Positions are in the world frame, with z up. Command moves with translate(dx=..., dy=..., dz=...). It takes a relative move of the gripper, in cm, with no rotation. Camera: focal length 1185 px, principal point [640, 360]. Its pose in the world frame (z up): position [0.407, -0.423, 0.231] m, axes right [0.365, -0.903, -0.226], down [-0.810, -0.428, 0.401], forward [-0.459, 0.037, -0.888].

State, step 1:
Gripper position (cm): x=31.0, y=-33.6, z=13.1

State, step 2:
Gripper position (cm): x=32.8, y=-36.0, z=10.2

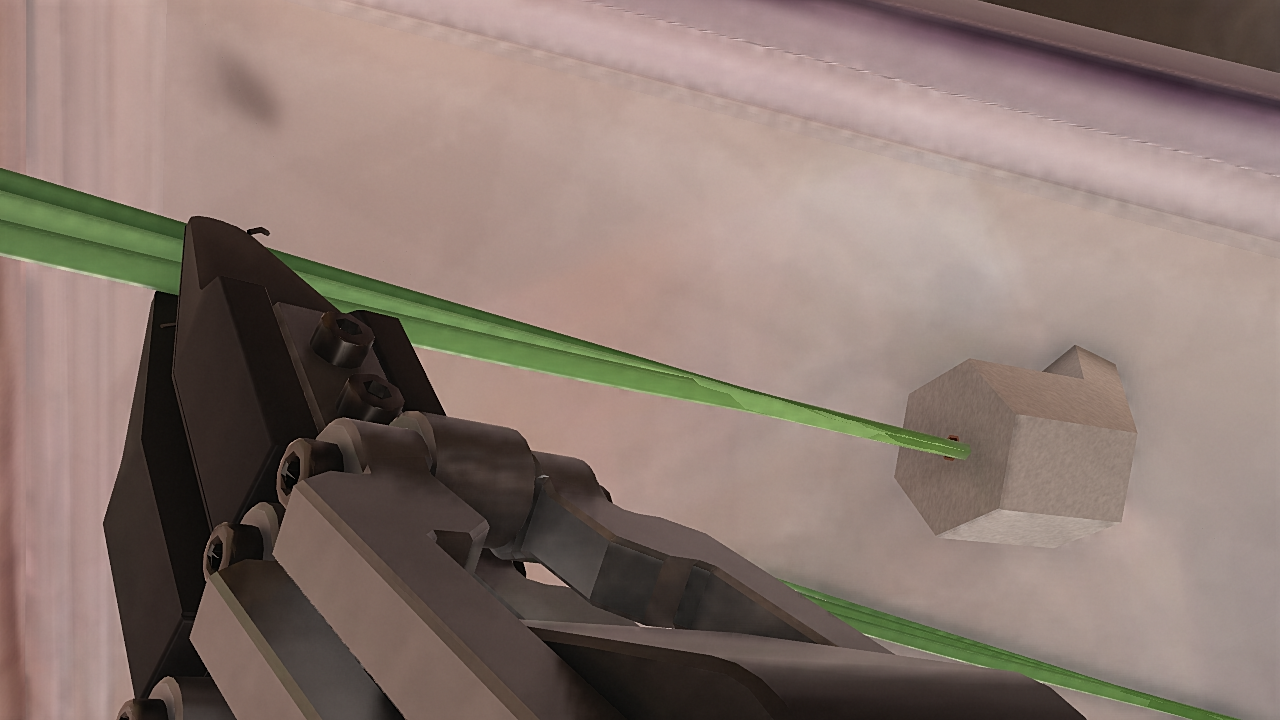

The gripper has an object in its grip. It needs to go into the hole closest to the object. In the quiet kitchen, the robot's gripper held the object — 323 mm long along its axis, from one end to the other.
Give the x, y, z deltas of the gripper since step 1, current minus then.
x=1.8, y=-2.4, z=-2.9

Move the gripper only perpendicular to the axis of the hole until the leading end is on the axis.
translate(dx=-0.3, dy=0.3, dz=-0.5)
